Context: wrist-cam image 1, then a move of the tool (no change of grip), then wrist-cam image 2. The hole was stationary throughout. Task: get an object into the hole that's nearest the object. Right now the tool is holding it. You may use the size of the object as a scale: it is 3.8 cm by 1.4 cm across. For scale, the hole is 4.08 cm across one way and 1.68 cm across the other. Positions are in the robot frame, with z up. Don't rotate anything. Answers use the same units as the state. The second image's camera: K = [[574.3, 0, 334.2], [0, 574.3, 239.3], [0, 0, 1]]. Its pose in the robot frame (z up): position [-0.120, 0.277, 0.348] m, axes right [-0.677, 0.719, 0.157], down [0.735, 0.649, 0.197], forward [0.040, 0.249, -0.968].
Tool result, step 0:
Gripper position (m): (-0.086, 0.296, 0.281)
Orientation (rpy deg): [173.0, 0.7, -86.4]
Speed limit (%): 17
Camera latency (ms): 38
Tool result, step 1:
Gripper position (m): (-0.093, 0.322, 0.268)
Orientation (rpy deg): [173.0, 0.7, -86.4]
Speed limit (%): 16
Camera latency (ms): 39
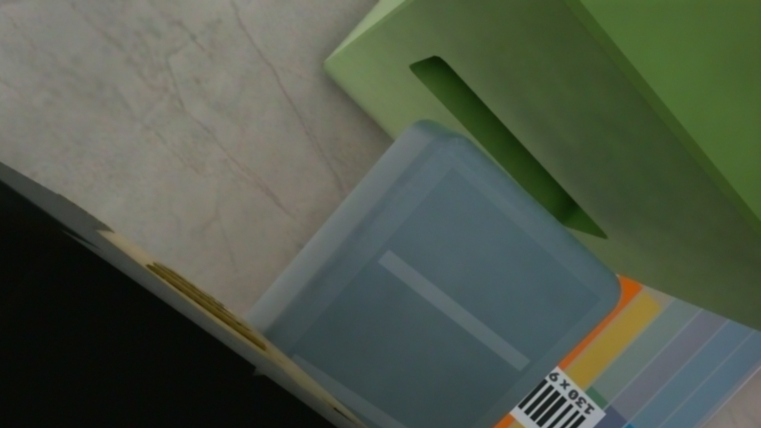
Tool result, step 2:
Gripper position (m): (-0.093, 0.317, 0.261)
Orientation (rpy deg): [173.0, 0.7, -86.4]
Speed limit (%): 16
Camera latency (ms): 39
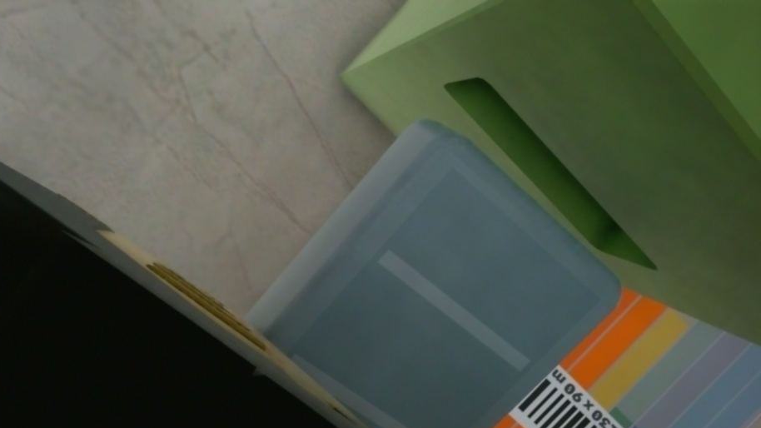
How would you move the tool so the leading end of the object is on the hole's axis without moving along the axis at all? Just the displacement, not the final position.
(0.000, 0.003, -0.007)
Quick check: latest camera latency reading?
39 ms
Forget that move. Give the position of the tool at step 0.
(-0.086, 0.296, 0.281)
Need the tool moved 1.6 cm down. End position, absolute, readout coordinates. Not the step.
(-0.093, 0.317, 0.245)
